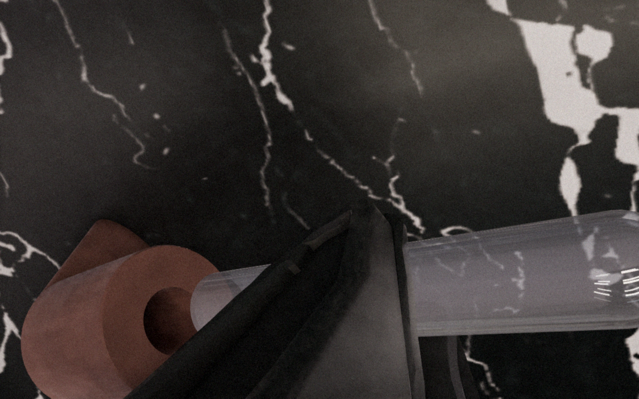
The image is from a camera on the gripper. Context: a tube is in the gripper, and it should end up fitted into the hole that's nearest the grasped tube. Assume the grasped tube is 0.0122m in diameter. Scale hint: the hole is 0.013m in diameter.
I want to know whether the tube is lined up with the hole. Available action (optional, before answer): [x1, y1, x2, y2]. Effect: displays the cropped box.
[80, 189, 290, 399]
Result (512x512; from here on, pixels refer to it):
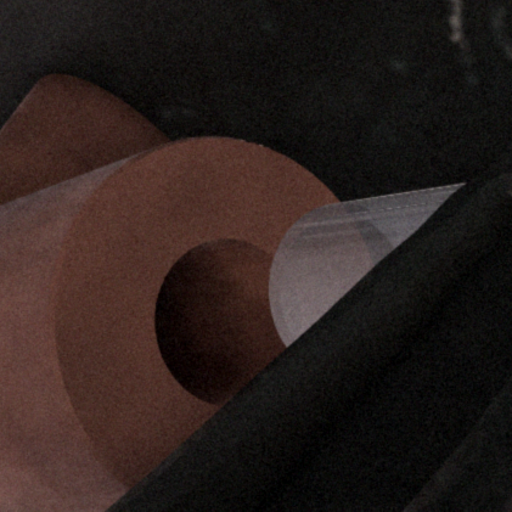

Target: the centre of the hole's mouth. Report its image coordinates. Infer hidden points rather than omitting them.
(230, 321)

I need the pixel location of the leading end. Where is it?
(344, 290)

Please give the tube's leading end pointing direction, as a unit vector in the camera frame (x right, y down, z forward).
[-0.66, 0.16, 0.74]

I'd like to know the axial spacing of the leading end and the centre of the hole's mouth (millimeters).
19.0 mm

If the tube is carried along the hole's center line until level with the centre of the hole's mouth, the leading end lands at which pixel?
(208, 320)

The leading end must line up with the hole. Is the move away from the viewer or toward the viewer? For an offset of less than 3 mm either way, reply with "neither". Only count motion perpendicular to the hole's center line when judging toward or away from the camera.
neither

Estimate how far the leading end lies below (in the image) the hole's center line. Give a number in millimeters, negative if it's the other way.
-0.5

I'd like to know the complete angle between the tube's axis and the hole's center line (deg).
4°
